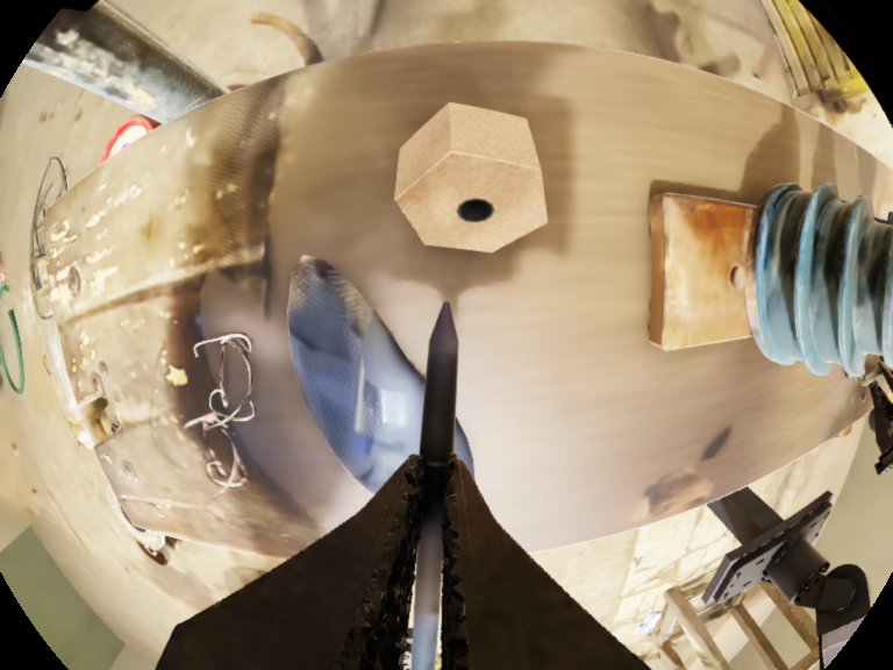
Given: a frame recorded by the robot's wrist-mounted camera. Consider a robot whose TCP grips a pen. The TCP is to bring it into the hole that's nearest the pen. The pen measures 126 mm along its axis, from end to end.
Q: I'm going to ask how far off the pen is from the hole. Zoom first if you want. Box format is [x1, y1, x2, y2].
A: [310, 140, 610, 440]
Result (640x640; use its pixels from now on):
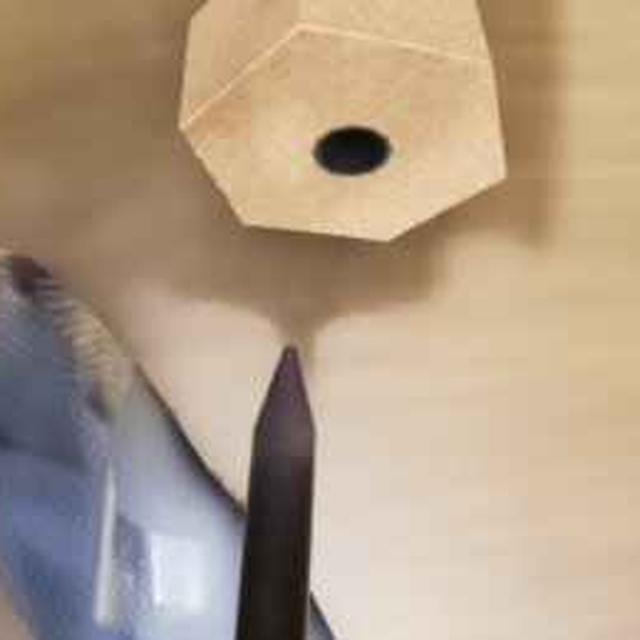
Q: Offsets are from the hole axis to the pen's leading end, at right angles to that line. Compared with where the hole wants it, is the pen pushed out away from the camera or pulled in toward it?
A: Pushed out
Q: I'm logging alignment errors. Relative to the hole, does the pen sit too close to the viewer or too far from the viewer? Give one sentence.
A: It sits too far from the viewer.
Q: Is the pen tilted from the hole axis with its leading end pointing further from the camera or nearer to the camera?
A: nearer
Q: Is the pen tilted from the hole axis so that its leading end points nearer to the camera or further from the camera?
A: nearer
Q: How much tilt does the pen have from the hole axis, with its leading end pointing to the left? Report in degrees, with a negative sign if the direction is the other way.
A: -4
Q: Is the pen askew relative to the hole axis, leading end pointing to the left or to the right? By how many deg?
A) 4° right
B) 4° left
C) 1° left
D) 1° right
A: A
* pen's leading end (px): (290, 347)
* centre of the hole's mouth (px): (352, 151)
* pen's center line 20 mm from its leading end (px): (281, 482)
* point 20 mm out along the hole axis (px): (359, 254)
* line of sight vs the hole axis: 49°
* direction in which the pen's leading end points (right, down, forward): [0.06, -0.95, 0.30]
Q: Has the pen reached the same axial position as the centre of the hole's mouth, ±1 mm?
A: no
